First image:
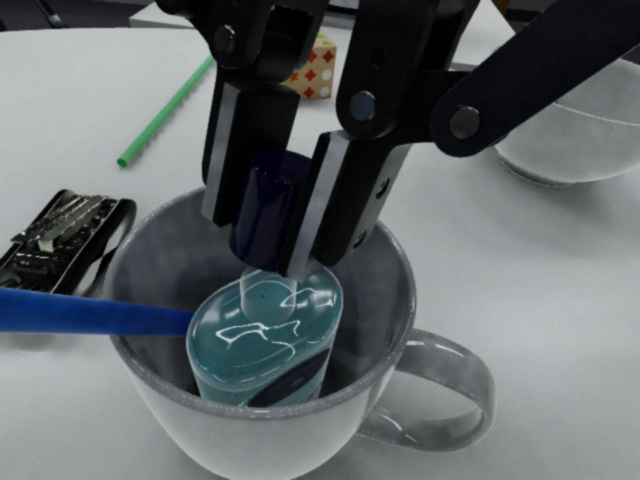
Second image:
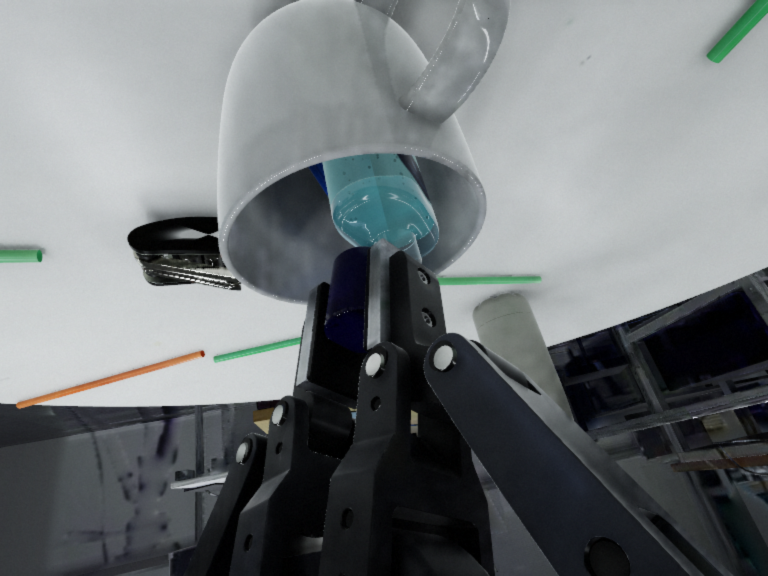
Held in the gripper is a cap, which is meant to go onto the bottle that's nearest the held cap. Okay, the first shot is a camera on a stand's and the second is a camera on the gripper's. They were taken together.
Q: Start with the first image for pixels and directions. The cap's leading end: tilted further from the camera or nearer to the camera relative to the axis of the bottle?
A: nearer
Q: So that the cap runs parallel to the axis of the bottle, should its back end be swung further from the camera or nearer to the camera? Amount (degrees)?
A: 12 degrees nearer
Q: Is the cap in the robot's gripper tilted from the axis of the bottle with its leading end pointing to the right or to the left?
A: left
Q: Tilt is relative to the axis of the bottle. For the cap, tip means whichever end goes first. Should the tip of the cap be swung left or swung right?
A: It should be swung right.
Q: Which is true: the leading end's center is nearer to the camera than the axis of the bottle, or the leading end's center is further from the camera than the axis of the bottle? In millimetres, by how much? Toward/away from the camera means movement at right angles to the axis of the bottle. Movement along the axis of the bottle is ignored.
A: 12.0 mm further
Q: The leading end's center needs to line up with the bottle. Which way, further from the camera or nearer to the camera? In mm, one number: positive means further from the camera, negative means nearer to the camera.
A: -12.0
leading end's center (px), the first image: (267, 248)
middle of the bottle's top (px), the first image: (267, 301)
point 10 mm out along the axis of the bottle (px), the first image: (267, 279)
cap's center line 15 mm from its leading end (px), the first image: (280, 204)
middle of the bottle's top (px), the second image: (393, 242)
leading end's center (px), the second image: (365, 270)
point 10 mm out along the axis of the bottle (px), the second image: (399, 266)
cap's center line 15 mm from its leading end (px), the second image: (363, 303)
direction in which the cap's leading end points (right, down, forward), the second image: [0.00, -0.75, 0.67]
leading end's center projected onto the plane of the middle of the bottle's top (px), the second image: (360, 246)
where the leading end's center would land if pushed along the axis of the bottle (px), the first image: (267, 269)
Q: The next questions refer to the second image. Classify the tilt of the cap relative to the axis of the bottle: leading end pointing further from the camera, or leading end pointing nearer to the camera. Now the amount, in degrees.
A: 17 degrees further
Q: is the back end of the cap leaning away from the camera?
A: no
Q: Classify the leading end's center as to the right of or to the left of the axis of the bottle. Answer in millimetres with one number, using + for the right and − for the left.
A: -11.8
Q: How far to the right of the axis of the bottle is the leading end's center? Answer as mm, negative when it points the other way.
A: -11.8
